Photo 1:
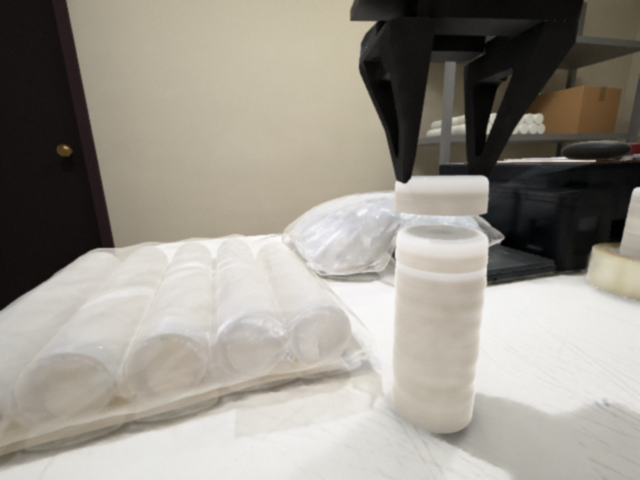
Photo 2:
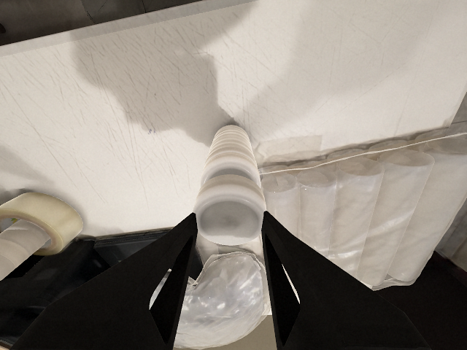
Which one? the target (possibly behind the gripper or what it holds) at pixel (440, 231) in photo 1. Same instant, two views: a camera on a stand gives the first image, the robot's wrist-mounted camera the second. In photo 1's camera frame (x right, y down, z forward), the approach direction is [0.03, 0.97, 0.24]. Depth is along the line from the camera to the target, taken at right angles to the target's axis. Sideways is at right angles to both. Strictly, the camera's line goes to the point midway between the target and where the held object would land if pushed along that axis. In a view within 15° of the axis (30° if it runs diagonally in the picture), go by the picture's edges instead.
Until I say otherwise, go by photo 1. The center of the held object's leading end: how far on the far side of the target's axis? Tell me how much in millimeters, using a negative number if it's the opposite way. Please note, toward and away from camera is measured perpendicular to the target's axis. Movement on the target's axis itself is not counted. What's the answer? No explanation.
4.1

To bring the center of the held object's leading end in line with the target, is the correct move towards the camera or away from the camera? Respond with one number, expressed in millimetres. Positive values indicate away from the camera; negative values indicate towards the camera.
-4.1

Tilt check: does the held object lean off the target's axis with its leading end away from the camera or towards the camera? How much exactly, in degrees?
Towards, 2.6°

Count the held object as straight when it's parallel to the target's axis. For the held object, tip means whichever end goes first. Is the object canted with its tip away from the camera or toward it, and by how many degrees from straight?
Tip toward the camera, 2.6°

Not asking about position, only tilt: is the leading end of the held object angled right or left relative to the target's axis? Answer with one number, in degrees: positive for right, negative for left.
-0.3
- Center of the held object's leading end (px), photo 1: (438, 210)
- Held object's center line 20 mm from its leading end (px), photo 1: (440, 177)
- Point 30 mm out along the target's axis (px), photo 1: (444, 181)
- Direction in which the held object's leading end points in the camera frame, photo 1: [0.01, 0.98, 0.20]
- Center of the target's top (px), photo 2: (230, 189)
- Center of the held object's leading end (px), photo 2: (230, 203)
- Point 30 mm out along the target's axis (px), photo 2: (229, 214)
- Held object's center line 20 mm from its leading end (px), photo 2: (229, 222)
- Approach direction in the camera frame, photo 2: [0.00, -0.49, 0.87]
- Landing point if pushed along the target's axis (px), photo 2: (230, 194)
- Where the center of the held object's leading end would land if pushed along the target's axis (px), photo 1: (437, 229)

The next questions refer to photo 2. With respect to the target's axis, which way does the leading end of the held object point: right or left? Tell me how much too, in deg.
Right, 1.3°

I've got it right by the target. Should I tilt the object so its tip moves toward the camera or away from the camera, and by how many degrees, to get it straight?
Tip away from the camera, 2.2°

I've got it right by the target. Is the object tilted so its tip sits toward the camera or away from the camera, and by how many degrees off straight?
Tip toward the camera, 2.2°
